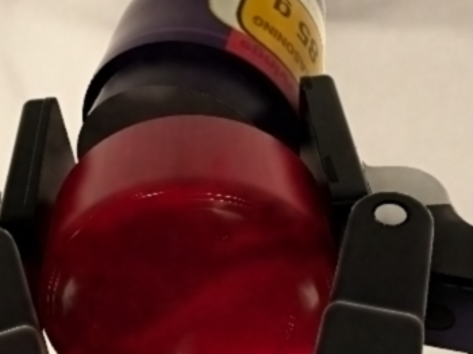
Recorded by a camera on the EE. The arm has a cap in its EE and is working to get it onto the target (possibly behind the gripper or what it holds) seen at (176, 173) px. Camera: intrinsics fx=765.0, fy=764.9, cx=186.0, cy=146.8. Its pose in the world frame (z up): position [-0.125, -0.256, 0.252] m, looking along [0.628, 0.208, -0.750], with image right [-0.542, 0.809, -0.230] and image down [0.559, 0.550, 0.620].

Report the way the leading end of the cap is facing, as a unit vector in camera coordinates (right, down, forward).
[-0.01, -0.50, 0.86]

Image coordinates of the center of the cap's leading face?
(189, 235)

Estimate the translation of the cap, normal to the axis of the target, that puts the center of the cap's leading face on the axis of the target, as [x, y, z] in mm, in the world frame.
[3.1, -5.6, 0.0]

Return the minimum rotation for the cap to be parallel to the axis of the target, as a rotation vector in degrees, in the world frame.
[6, 16, 0]

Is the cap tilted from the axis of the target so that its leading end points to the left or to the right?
left

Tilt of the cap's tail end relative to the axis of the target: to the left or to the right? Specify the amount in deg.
11 degrees right

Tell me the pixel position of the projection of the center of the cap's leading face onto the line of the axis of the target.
(156, 227)

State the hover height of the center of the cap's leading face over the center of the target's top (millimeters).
16

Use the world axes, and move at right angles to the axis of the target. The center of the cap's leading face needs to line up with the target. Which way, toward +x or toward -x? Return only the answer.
+x

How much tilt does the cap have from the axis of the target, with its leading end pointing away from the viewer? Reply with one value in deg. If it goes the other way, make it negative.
+13

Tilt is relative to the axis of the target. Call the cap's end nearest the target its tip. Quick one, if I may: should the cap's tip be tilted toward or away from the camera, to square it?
Toward

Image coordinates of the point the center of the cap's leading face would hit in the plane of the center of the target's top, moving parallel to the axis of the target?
(207, 179)

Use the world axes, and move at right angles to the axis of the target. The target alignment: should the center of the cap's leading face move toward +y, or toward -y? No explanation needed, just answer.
-y

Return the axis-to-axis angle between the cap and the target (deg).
17
